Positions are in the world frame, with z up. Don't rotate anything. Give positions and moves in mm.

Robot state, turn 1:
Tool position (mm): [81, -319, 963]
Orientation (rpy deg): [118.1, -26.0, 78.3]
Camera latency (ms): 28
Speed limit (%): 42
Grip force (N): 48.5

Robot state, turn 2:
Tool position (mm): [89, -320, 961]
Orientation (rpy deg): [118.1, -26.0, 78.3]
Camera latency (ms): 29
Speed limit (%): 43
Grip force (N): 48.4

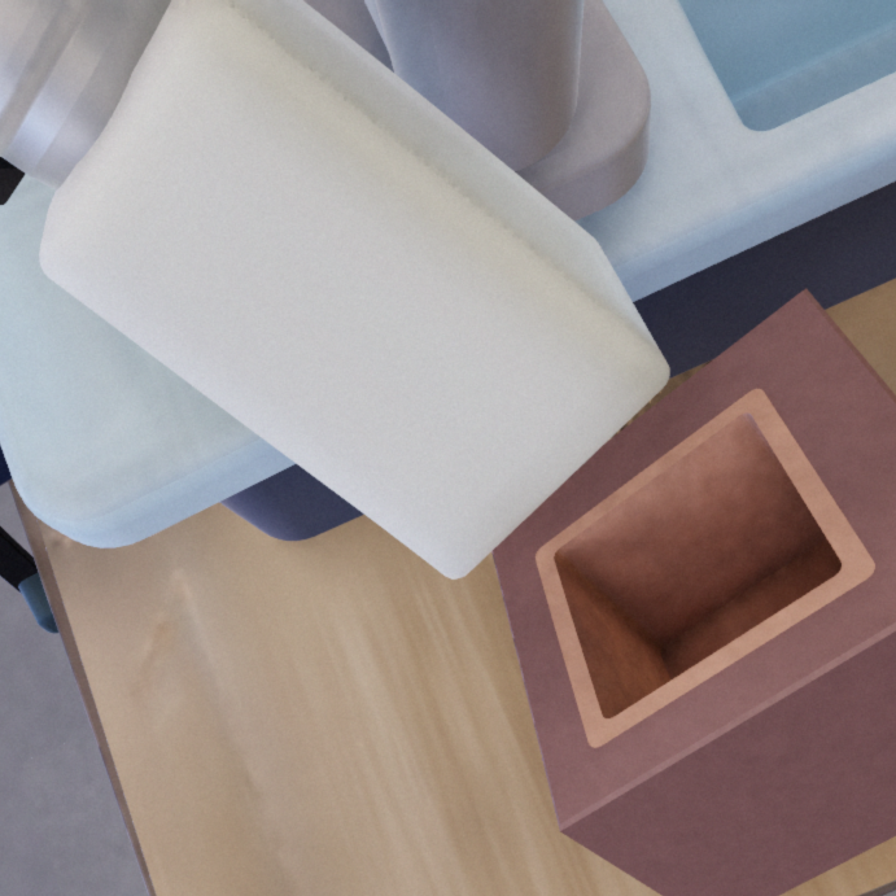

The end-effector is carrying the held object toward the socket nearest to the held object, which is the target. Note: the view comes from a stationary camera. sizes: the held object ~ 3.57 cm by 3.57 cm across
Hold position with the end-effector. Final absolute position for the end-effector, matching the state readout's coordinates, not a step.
[89, -320, 961]
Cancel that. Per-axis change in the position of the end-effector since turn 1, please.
[8, -1, -2]
